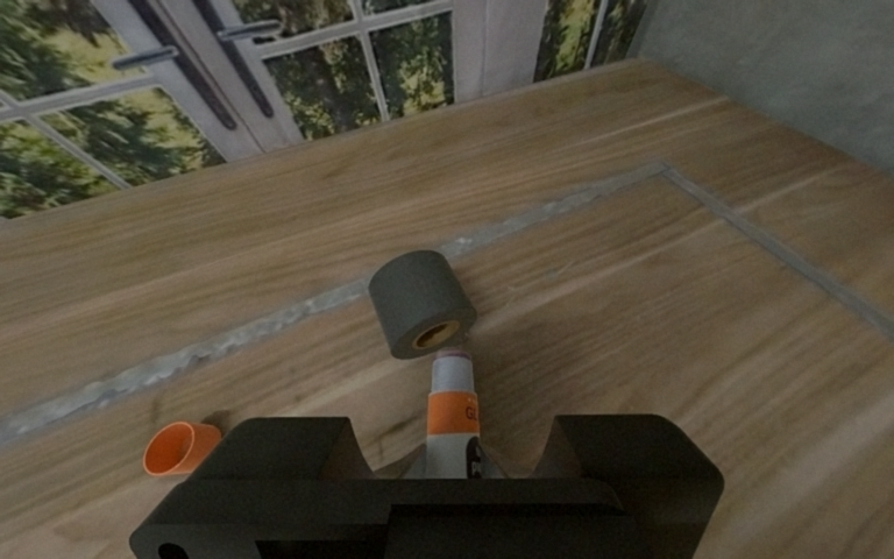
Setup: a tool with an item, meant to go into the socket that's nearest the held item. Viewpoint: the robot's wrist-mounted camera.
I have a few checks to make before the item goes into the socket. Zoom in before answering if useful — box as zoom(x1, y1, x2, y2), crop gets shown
zoom(350, 280, 600, 530)
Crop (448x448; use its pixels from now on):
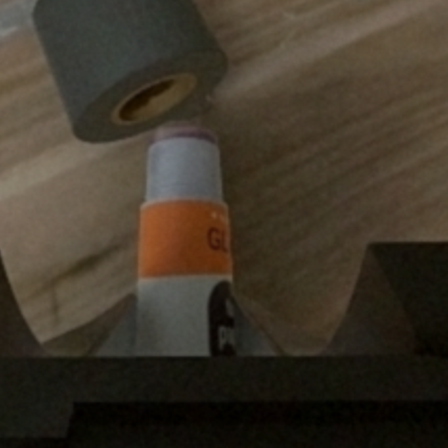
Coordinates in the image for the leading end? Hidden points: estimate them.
(182, 135)
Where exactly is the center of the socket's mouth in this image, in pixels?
(154, 100)
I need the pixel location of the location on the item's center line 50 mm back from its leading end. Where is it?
(184, 302)
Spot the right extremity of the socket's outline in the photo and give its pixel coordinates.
(189, 82)
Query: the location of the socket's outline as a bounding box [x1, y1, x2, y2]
[118, 78, 189, 121]
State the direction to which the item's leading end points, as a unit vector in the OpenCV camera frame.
[0.00, -0.79, 0.61]
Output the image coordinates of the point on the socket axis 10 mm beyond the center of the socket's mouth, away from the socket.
(166, 124)
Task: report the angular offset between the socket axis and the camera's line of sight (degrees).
70°
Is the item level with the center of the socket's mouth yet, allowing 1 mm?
No
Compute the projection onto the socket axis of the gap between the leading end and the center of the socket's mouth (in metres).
0.0162 m
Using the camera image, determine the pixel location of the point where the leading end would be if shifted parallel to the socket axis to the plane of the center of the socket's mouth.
(163, 95)
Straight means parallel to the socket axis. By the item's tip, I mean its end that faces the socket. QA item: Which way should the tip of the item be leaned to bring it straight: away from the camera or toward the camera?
The tip should be leaned 9° toward the camera.
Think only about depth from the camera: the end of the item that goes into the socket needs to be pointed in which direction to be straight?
Toward the camera
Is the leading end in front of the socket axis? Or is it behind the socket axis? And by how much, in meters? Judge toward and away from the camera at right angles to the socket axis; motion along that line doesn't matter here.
In front, 0.0003 m
